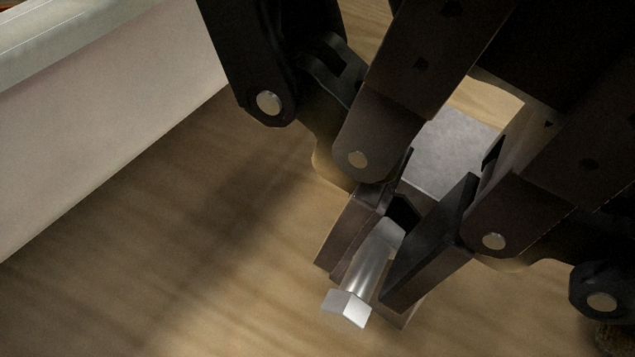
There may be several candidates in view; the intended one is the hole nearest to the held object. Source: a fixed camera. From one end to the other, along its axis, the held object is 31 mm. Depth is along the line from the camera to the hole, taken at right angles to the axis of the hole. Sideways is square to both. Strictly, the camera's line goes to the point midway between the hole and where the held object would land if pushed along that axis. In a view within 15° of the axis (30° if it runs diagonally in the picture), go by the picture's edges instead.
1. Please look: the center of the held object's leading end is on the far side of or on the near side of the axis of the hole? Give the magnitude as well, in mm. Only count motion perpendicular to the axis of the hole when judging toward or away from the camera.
far side, 2.6 mm
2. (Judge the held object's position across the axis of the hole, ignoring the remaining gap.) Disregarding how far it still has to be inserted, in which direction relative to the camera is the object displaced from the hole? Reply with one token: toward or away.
away
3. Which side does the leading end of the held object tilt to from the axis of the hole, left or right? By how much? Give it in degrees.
left, 13.2°
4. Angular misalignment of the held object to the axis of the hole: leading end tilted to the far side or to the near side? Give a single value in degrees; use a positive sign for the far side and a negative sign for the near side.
-4.4
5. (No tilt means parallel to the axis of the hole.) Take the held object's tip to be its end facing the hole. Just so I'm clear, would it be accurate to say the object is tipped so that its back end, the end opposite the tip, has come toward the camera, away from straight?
No
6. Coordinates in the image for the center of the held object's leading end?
[385, 227]
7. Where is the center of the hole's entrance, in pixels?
[396, 215]
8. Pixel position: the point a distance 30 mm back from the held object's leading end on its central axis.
[341, 320]
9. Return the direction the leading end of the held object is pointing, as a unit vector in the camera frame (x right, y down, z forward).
[0.44, -0.73, 0.53]
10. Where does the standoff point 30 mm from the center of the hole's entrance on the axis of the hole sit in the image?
[335, 286]
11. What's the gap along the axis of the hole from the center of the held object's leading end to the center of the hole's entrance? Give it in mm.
4.2 mm
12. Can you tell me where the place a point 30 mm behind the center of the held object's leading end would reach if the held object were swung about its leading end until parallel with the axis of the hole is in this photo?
[321, 301]
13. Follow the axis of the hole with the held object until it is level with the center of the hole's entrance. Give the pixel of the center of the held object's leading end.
[392, 219]
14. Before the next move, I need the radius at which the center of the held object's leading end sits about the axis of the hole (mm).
2.6 mm
